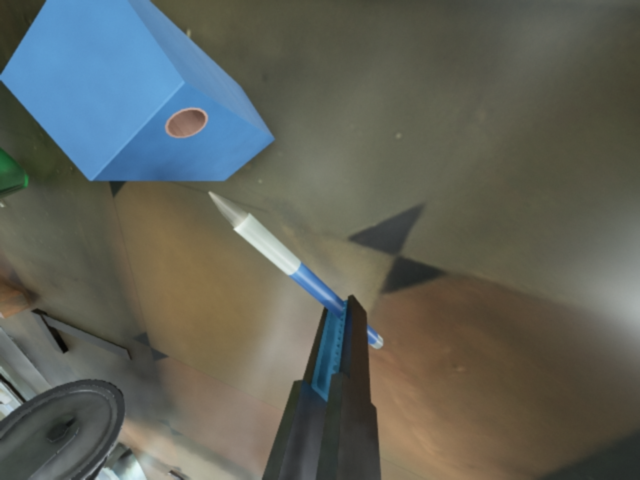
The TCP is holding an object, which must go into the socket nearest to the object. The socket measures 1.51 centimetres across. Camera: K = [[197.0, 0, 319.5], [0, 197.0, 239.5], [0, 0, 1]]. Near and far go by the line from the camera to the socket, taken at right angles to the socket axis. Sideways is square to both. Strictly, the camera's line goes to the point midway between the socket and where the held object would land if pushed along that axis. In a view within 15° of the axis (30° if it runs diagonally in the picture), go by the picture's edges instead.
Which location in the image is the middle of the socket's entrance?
(187, 123)

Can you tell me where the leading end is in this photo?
(209, 191)

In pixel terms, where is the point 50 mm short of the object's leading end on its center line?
(291, 265)

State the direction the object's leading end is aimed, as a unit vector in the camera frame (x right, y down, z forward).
[-0.61, -0.66, -0.45]

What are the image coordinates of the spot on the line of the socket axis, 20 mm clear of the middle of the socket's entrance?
(219, 167)

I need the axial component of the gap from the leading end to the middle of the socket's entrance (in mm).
27.1 mm

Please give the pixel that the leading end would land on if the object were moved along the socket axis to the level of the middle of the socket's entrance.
(163, 131)

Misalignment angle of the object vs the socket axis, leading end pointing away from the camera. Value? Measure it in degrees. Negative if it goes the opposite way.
-14.2

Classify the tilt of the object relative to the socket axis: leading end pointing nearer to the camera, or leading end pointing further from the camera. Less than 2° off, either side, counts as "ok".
nearer

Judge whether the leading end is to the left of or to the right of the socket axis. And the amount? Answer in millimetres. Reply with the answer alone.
left, 9.3 mm

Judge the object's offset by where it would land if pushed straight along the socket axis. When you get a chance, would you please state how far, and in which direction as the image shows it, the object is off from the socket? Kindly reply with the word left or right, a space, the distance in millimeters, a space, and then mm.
left 9.3 mm

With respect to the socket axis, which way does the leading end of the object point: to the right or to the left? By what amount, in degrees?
left, 11.4°

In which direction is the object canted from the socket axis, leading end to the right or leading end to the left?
left

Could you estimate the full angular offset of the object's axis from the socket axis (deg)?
18.2°
